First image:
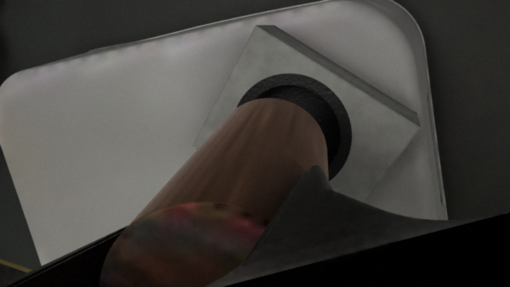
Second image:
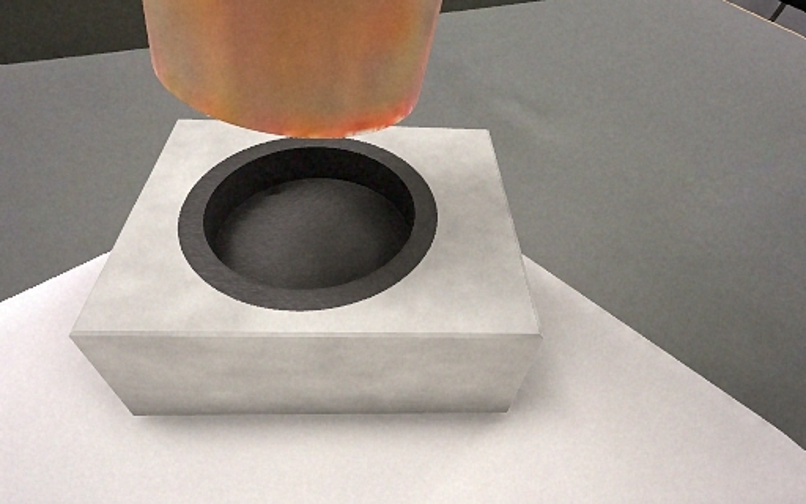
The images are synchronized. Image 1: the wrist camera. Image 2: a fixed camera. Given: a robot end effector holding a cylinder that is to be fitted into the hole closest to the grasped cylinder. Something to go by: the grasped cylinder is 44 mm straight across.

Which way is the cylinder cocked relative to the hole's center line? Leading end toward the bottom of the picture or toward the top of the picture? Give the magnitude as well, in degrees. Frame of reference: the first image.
1.3° up

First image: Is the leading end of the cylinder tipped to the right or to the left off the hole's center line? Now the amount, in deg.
8.9° left

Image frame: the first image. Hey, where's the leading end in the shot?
[270, 153]

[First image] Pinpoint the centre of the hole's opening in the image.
[289, 134]

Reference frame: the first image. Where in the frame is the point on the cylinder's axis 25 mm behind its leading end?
[261, 176]

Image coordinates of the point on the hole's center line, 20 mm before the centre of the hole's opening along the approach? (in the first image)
[279, 146]

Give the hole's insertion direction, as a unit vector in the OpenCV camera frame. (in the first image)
[0.29, -0.25, 0.92]

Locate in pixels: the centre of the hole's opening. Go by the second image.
[312, 207]

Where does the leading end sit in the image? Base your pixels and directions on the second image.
[294, 69]

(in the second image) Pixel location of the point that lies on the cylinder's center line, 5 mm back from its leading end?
[295, 40]

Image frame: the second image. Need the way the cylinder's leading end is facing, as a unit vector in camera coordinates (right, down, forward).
[-0.20, 0.71, 0.68]

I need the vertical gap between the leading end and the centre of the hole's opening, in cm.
3.22

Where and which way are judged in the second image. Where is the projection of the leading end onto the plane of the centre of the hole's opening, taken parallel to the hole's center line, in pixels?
[309, 207]

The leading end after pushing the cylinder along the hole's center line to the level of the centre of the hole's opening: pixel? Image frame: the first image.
[288, 134]

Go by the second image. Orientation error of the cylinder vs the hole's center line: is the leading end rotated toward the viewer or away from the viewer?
toward

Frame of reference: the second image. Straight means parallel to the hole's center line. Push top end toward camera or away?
toward
